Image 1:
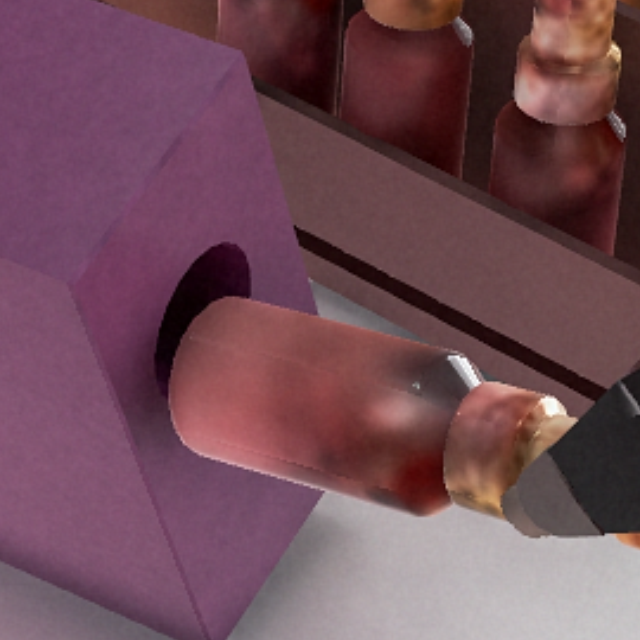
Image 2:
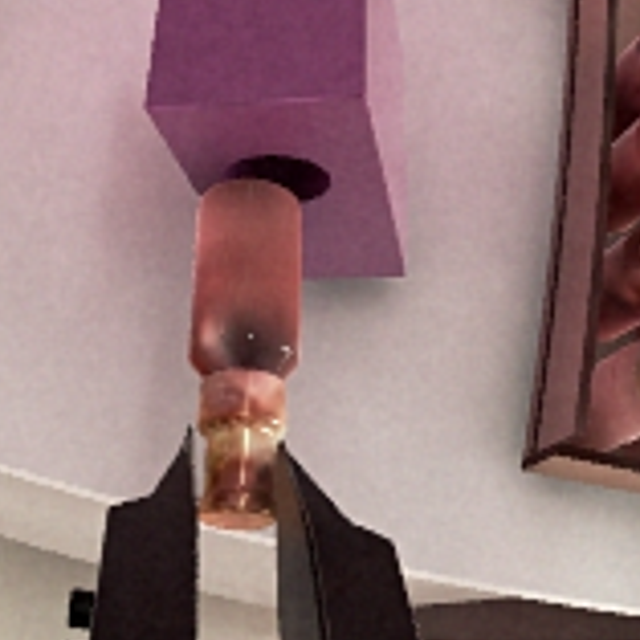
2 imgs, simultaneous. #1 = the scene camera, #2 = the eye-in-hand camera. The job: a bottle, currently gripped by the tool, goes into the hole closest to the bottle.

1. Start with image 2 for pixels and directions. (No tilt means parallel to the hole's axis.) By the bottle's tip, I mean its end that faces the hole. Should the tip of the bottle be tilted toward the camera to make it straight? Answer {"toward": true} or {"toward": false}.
{"toward": true}

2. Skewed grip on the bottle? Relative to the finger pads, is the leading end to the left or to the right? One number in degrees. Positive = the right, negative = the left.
-3

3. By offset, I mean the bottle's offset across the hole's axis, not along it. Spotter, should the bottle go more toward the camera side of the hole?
Yes

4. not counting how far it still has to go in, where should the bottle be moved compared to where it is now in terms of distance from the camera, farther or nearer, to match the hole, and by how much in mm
nearer, 2.3 mm
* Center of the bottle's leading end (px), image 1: [208, 372]
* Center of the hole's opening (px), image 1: [203, 323]
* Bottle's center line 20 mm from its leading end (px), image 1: [354, 410]
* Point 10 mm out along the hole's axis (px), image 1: [275, 351]
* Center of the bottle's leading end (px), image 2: [249, 202]
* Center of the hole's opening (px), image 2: [276, 180]
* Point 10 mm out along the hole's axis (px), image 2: [274, 231]
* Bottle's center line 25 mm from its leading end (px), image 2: [244, 327]
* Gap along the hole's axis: 3.6 mm
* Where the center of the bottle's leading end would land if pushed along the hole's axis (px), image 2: [250, 184]
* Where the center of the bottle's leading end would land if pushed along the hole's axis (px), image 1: [182, 362]

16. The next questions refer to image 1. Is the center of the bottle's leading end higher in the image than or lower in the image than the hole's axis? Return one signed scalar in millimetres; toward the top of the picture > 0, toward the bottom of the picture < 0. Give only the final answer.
-5.1

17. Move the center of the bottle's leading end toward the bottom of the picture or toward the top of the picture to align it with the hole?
Up
